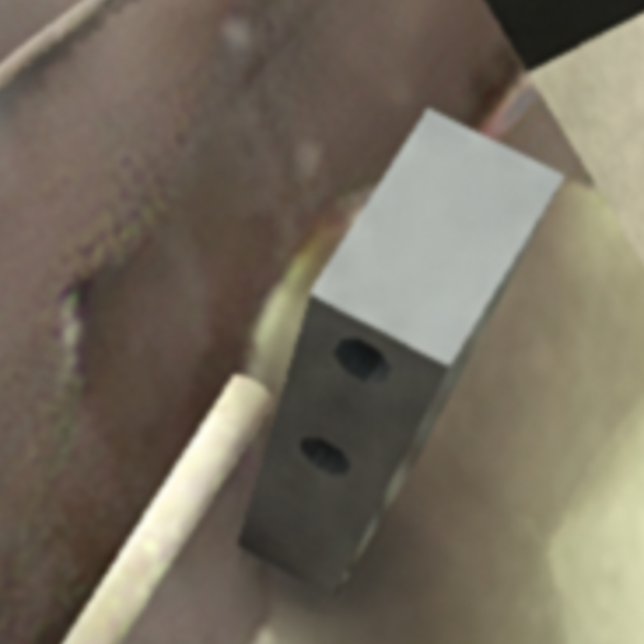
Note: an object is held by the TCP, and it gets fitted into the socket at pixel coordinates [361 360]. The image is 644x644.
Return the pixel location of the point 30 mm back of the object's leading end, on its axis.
[113, 610]

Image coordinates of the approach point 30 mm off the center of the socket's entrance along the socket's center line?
[238, 558]

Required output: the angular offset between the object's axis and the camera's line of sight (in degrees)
71°

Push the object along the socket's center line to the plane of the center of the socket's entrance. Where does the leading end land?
[312, 298]

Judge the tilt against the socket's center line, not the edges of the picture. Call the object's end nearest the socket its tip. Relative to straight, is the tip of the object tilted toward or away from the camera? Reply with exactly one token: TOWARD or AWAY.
TOWARD

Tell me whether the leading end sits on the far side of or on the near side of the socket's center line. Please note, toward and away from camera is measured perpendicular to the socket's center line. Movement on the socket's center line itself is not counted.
Near side
